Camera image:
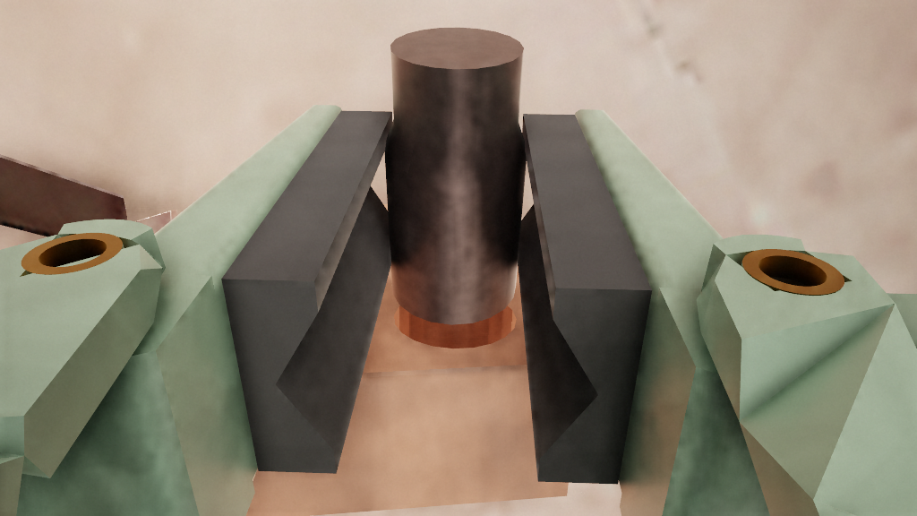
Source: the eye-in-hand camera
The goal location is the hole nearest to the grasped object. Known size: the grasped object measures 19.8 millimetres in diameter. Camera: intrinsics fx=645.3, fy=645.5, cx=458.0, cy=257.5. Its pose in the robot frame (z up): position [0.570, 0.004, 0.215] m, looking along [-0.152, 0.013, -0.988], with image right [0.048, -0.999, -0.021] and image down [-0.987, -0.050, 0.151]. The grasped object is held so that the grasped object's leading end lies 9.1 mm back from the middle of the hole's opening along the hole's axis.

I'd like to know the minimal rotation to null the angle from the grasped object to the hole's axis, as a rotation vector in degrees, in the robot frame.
[0, 12, 0]

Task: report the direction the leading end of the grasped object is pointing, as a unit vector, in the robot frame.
[-0.89, -0.02, -0.45]

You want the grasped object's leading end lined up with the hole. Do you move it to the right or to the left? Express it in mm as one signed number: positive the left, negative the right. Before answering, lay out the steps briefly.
Leading end at (453, 283), hole at (455, 316)
Gap along the axis ≈ 9.1 mm
Pushed straight in, it lands at (452, 333)
Its miss has a component of 2.1 px to the left
Scale that way ≈ 5.86 px/mm
Offset = 2.1 / 5.86 = 0.4 mm
So: -0.4

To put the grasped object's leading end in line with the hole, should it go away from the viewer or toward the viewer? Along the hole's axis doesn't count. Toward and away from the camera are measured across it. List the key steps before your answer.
Leading end at (453, 283), hole at (455, 316)
Gap along the axis ≈ 9.1 mm
Pushed straight in, it lands at (452, 333)
Its miss has a component of 16.3 px toward the viewer
Scale that way ≈ 2.85 px/mm
Offset = 16.3 / 2.85 = 5.7 mm
So: Away

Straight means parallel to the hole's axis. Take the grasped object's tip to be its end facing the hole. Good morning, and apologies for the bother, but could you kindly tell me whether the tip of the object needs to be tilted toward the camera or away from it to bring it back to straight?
Toward

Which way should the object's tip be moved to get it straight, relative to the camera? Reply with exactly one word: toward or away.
toward

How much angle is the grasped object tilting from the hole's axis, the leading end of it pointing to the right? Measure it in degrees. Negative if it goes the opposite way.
0

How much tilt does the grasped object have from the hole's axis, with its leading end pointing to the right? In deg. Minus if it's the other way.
0
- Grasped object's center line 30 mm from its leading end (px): (456, 106)
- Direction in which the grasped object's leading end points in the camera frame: [-0.02, 0.82, 0.58]
